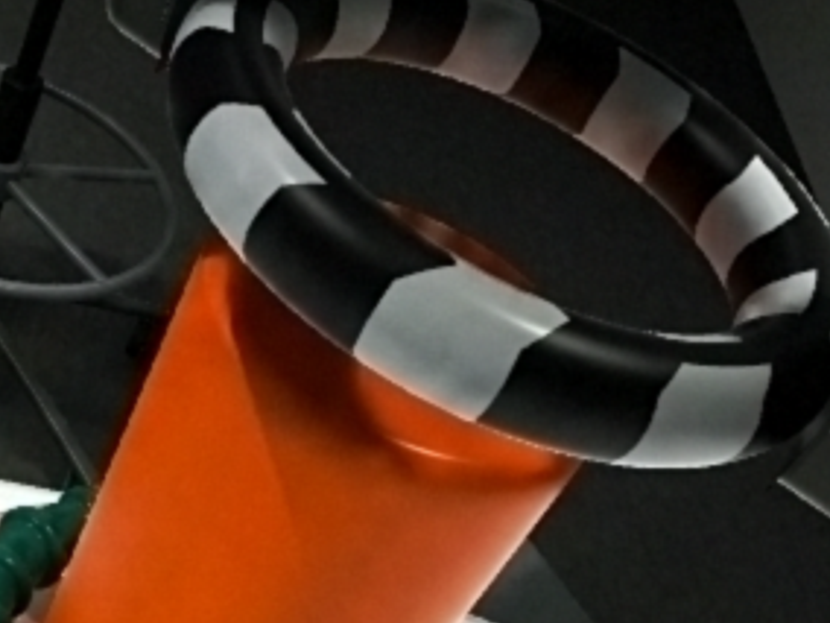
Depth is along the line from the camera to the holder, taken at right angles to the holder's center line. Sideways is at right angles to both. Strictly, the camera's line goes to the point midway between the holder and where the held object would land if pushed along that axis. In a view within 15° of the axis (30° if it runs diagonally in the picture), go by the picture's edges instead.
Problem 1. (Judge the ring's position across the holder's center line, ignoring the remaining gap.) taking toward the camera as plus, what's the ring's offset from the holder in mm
+5.0 mm
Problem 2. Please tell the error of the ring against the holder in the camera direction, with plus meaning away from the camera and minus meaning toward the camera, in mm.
-5.0 mm
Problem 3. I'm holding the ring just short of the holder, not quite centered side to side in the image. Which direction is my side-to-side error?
Rightward.
